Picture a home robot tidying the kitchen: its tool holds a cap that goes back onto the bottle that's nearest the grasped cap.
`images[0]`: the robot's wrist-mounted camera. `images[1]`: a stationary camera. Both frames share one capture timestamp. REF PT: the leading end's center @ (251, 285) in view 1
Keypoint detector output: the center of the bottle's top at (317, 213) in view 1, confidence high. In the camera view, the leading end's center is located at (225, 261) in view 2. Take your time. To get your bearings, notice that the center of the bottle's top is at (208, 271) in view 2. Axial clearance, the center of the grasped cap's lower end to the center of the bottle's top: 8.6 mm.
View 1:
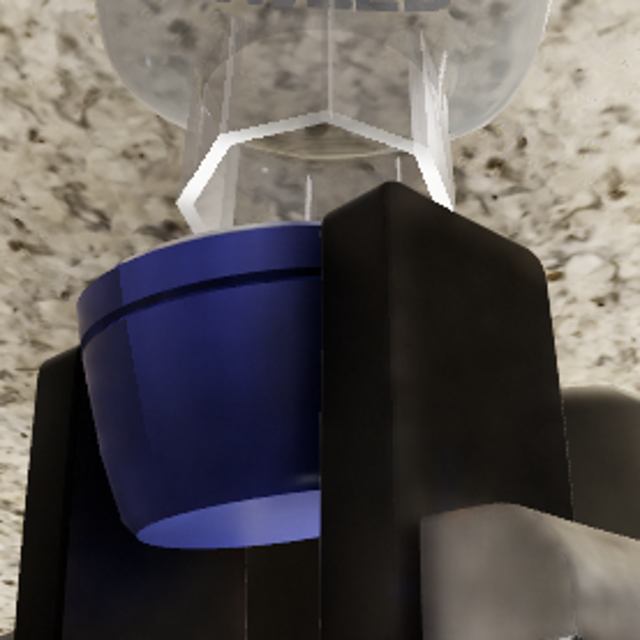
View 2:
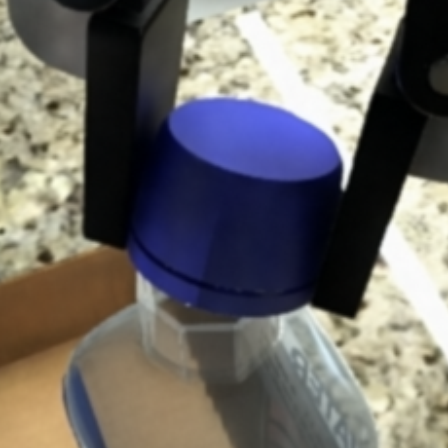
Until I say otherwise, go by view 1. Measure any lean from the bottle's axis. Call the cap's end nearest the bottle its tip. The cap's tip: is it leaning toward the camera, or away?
toward
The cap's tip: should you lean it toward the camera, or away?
away
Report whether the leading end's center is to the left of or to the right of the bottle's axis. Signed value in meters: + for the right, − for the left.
-0.0056
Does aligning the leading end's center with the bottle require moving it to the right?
Yes
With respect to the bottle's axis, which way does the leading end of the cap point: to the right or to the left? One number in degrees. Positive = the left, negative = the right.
11
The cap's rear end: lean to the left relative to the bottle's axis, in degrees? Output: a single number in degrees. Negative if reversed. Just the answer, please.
-11
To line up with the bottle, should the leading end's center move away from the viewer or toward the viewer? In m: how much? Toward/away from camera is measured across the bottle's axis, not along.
0.0008 m toward
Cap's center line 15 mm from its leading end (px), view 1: (274, 447)
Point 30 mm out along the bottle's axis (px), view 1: (309, 488)
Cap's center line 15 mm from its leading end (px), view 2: (246, 177)
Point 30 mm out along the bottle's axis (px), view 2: (199, 139)
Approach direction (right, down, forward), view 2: [0.05, 0.50, 0.86]
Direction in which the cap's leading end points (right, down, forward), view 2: [-0.19, 0.74, 0.65]
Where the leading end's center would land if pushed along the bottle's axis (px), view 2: (226, 293)
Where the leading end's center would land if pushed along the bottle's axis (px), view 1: (256, 216)
